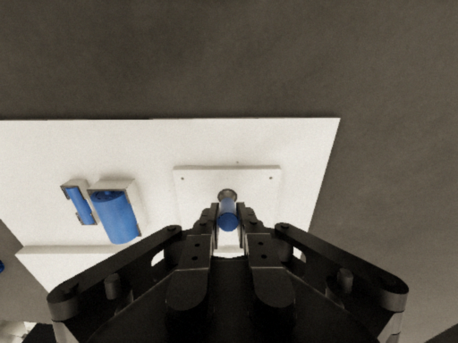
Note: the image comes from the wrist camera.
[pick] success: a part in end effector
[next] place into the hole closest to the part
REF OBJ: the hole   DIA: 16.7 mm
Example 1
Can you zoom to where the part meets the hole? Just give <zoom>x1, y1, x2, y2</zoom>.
<zoom>180, 160, 280, 260</zoom>
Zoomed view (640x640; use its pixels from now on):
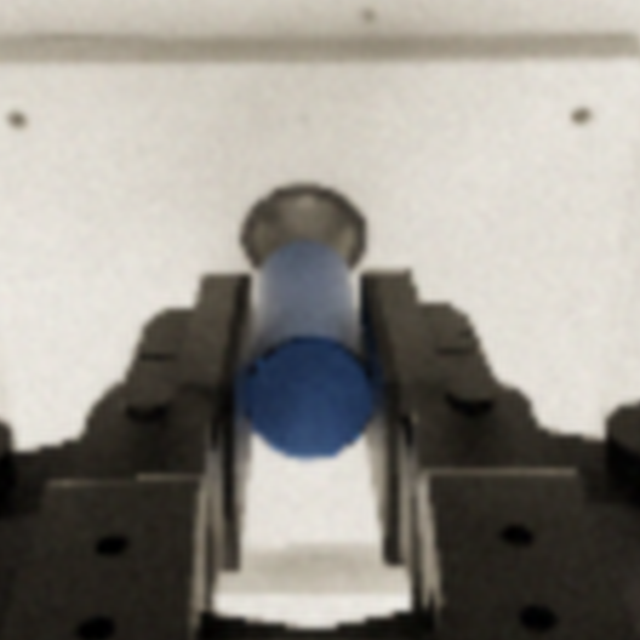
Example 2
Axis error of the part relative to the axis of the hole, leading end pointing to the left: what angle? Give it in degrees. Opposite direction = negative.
0
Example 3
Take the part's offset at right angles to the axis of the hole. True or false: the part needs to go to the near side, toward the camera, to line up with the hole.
True
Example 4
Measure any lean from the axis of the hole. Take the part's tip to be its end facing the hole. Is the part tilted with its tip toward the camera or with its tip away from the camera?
It's tilted 23° with its tip away from the camera.
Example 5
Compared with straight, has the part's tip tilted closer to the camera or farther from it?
Farther from the camera.
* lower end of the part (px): [305, 284]
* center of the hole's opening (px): [304, 237]
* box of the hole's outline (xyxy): [254, 197, 353, 277]
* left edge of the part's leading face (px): [257, 284]
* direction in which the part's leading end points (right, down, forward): [-0.01, -0.09, 1.00]
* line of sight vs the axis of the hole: 37 deg
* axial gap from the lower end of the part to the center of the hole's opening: 5.5 mm
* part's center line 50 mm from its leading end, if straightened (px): [303, 535]
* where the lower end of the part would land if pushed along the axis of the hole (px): [305, 264]
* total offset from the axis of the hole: 5.7 mm
